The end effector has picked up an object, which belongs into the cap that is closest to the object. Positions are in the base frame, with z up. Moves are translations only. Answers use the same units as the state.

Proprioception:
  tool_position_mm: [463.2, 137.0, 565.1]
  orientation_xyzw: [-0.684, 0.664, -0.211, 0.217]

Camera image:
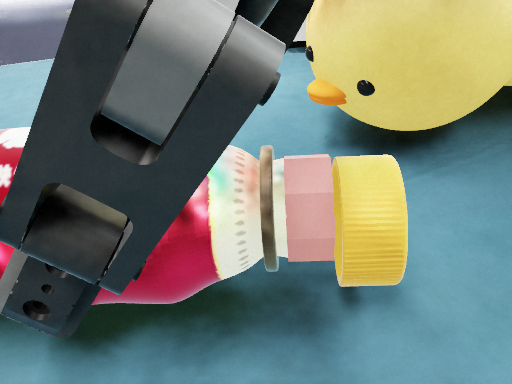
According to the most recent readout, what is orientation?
[-0.684, 0.664, -0.211, 0.217]
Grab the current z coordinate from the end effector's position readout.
565.1 mm
